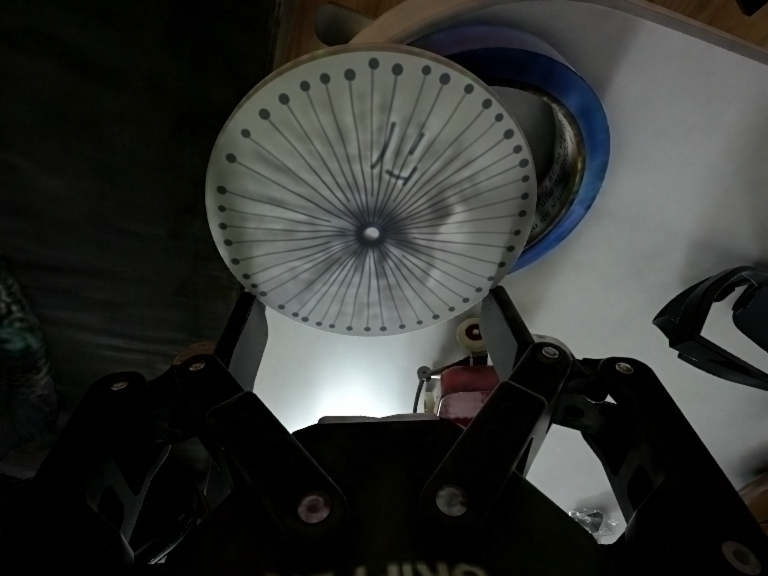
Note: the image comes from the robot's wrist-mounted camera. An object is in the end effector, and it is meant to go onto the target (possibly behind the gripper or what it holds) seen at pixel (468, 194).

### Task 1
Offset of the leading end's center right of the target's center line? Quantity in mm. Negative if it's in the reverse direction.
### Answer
-33.7

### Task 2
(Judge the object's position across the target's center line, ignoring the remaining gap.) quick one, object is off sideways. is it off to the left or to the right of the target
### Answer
to the left

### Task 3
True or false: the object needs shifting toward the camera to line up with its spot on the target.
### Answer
False

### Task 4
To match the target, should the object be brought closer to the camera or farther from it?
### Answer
Farther

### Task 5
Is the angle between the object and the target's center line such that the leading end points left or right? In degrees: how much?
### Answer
left, 1.4 degrees

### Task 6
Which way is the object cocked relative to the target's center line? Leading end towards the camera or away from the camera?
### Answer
away

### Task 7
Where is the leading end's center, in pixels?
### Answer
[373, 217]

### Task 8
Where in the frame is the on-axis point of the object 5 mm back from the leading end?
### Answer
[373, 226]

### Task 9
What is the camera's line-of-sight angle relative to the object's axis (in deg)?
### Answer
31.8 degrees

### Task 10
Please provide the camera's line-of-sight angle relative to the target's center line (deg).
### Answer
35.9 degrees

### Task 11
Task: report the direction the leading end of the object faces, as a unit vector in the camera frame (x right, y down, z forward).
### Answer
[-0.05, -0.66, 0.75]

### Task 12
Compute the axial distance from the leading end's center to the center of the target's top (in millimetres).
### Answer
13.3 mm

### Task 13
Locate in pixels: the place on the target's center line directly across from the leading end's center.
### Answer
[475, 216]

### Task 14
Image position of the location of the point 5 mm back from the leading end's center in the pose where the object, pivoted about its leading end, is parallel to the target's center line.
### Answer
[373, 227]

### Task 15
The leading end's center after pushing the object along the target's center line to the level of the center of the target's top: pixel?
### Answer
[372, 195]
